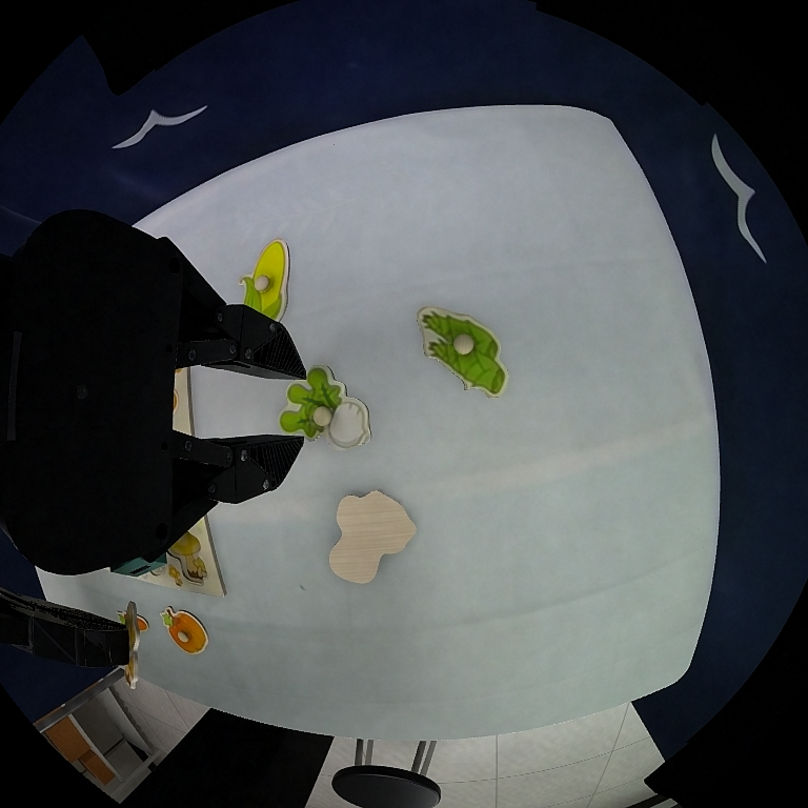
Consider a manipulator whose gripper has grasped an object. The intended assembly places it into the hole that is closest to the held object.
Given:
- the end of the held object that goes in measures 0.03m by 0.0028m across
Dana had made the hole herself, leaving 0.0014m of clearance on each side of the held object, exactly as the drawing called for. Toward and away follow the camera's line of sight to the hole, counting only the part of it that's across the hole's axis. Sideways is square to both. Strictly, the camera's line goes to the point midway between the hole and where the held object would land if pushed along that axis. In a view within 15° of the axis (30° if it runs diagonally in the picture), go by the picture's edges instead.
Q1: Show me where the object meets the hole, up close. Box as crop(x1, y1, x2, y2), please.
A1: crop(30, 540, 210, 720)
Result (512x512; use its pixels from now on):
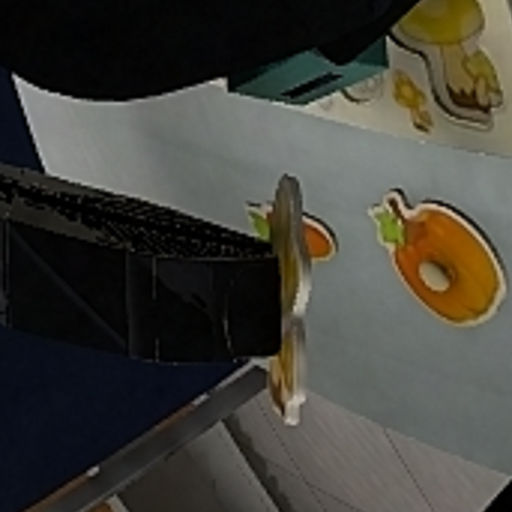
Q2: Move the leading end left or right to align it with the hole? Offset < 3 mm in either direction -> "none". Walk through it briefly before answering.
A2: Leading end at [286, 177], hole at [310, 86]
Gap along the axis ≈ 28.4 mm
Pushed straight in, it lands at [276, 76]
Its miss has a component of 33.4 px left
Scale that way ≈ 3.31 px/mm
Offset = 33.4 / 3.31 = 10.1 mm
Answer: right
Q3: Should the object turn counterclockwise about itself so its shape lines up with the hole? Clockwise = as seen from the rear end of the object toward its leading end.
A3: no
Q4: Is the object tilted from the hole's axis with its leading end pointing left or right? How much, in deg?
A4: right, 8°
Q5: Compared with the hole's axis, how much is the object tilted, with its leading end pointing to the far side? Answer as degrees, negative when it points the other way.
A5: 12
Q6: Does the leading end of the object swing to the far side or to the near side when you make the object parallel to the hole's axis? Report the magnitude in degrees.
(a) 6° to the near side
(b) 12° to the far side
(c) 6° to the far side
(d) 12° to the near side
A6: d
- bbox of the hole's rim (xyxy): [278, 72, 345, 98]
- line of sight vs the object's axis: 69°
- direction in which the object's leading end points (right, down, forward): [-0.37, -0.58, 0.73]
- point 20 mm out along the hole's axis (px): [317, 154]
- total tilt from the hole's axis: 15°
